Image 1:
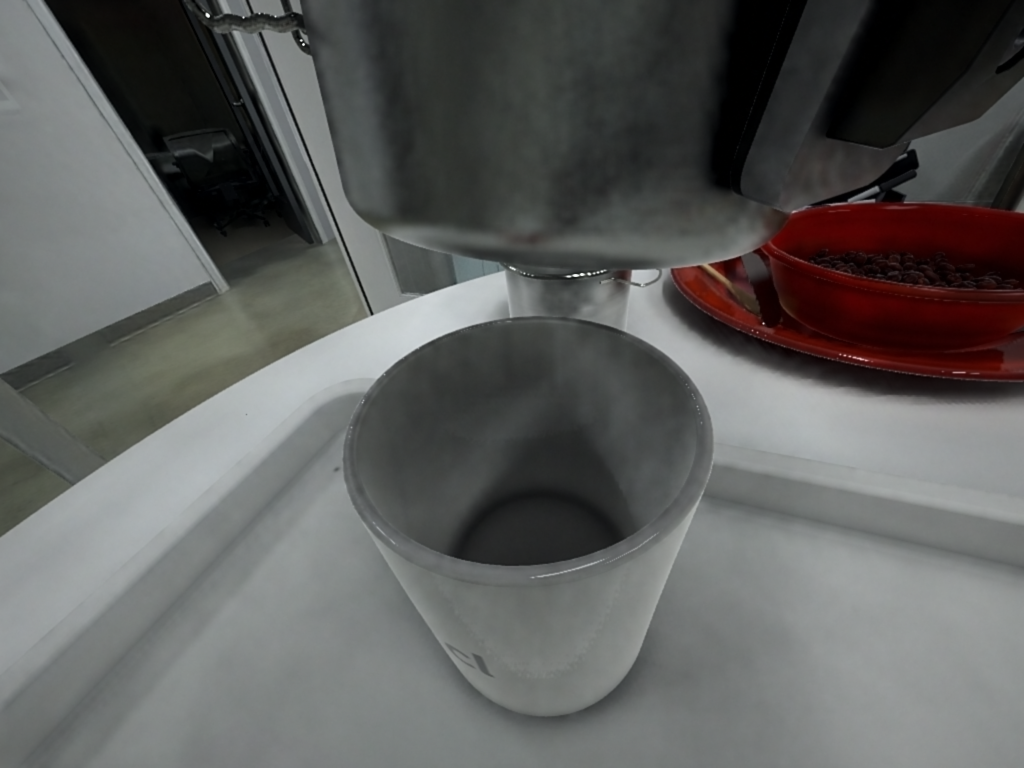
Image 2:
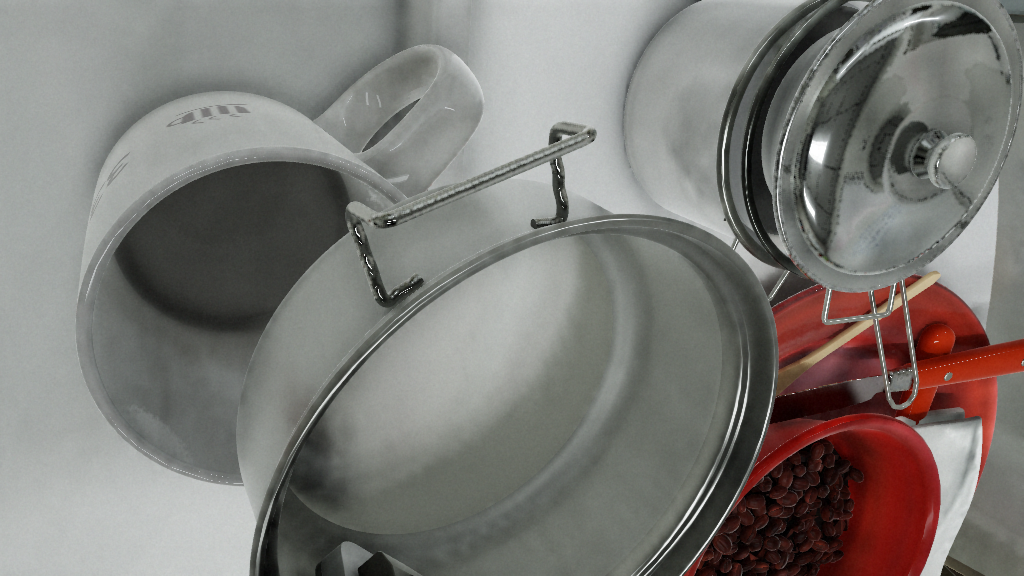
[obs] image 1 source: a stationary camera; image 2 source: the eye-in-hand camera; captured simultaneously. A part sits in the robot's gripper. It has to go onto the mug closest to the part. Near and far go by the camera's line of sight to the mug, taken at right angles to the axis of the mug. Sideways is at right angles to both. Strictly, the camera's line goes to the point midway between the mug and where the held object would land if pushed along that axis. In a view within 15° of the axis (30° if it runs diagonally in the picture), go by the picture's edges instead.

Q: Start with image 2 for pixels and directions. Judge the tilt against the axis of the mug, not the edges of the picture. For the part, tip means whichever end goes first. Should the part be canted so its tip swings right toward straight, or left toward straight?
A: Right
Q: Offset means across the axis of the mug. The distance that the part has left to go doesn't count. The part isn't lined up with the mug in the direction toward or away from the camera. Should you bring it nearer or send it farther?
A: Nearer
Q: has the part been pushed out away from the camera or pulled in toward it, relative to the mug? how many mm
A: pushed out away from the camera, 14.5 mm
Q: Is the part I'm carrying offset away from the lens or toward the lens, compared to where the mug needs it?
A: It's offset away from the lens.
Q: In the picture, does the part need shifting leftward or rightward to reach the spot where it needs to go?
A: It needs shifting leftward.
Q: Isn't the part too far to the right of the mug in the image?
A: Yes
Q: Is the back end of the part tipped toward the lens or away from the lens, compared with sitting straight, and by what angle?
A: Away from the lens, 9°
